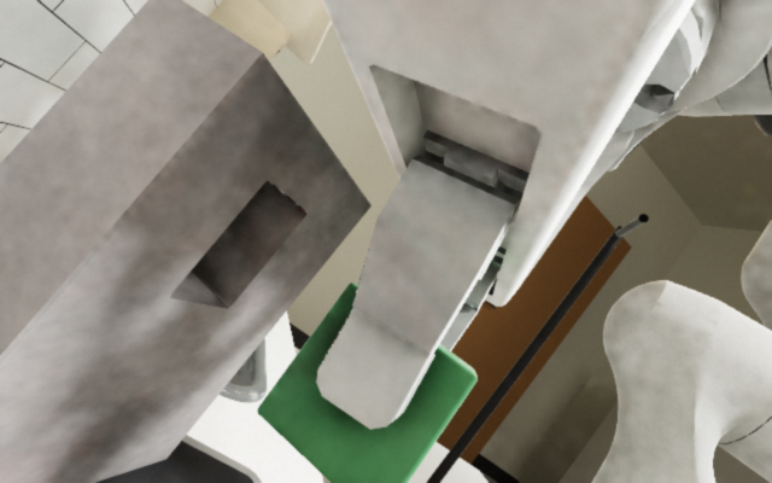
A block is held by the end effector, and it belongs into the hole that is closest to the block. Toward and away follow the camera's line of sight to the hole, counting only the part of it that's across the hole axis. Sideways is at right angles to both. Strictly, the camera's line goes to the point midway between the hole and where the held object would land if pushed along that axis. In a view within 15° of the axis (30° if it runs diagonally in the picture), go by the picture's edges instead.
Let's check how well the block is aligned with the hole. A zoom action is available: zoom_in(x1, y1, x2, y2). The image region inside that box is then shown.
zoom_in(60, 43, 500, 483)
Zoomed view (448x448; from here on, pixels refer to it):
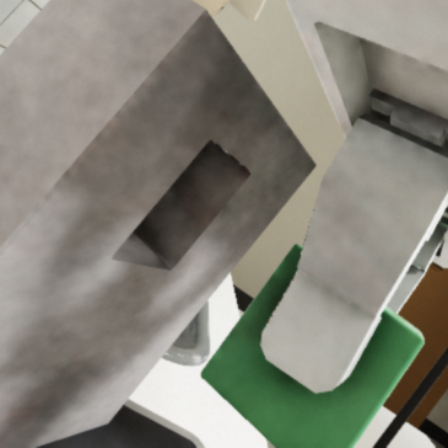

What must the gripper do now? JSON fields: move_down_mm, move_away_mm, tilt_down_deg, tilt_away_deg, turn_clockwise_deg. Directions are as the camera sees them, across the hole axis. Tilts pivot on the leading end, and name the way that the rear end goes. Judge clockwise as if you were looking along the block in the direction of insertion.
{"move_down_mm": -5.3, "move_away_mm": -5.9, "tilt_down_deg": 3, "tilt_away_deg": -2, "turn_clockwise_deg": 0}

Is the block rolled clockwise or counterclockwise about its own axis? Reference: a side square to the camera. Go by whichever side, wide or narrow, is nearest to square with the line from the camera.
Counterclockwise
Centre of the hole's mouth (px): [189, 210]
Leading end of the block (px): [264, 307]
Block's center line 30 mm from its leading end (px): [356, 383]
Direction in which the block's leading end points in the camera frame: [-0.79, -0.55, 0.28]
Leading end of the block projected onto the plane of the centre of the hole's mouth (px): [183, 231]
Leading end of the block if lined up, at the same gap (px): [273, 286]
